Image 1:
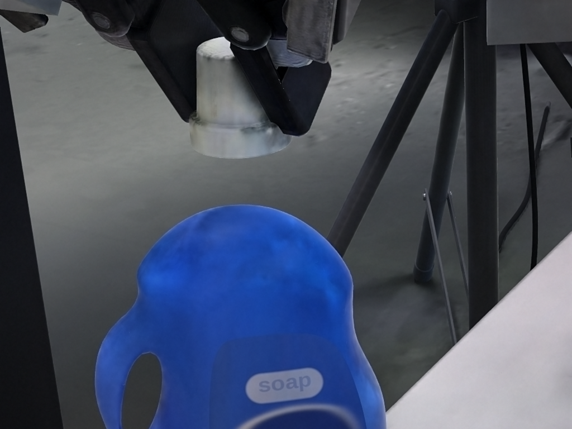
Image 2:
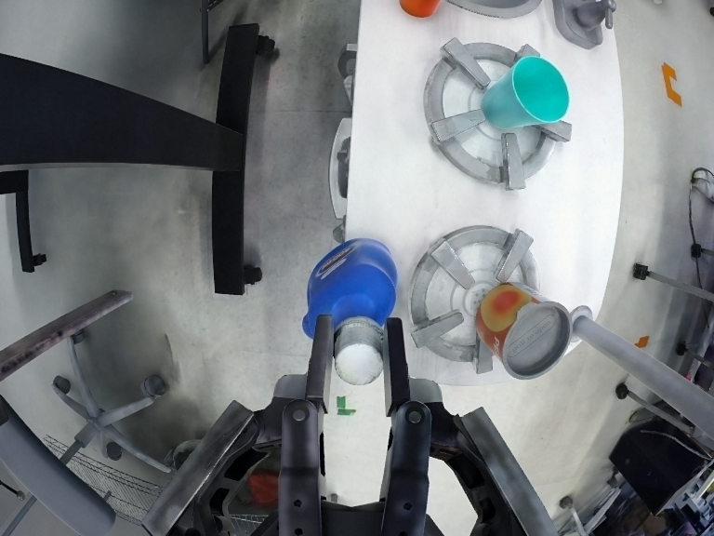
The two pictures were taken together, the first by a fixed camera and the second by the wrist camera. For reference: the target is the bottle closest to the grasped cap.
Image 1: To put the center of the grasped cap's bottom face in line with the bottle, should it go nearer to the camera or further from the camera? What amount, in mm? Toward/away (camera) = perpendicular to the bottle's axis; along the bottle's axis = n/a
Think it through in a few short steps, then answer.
Image 1: leading end at [241, 141], bottle at [229, 213]
Image 2: leading end at [358, 340], bottle at [348, 324]
Let g be the gap along the axis, d the offset away from image 1's camera, and s the offset to the right in image 1
s ≈ 4.5 mm
In image 1 it looks 17.6 mm out along the axis: 0.9 g + 0.43 d = 17.6
In image 2 it looks 7.9 mm out along the axis: 0.42 g - 0.76 d - 0.5 s = 7.9
Solving: g = 20.5 mm, d = -2.0 mm
Answer: Further, 2.0 mm

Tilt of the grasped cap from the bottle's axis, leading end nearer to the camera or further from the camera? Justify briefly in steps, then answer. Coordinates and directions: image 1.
Leading end at [241, 141]
20 mm back along its center line: [236, 64]
If it were straight, that would be at [235, 66]
The difference has a component of 1.8 px further from the camera
At about 1.44 px/mm, that's 1.8 / 1.44 = 1.2 mm
Its tail end leans asin(1.2 / 20) = 3° that way, so its leading end points nearer to the camera
Answer: Nearer
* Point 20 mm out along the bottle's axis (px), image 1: [223, 141]
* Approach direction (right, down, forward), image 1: [0.06, 0.90, 0.43]
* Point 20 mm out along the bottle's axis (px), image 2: [347, 341]
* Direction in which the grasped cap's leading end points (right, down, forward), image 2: [0.00, -0.18, 0.98]
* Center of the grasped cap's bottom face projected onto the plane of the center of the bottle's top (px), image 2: [357, 323]
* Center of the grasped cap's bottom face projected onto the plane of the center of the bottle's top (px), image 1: [247, 215]

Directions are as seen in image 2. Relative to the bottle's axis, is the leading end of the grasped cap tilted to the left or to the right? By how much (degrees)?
Right, 1°

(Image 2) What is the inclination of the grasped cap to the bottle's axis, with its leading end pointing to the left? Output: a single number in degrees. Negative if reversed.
-1

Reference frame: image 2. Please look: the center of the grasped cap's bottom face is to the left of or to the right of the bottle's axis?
Right

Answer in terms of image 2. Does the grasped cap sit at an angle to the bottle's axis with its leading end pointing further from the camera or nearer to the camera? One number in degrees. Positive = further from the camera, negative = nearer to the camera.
4

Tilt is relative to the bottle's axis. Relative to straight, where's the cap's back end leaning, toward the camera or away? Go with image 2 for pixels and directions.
It's leaning toward the camera.
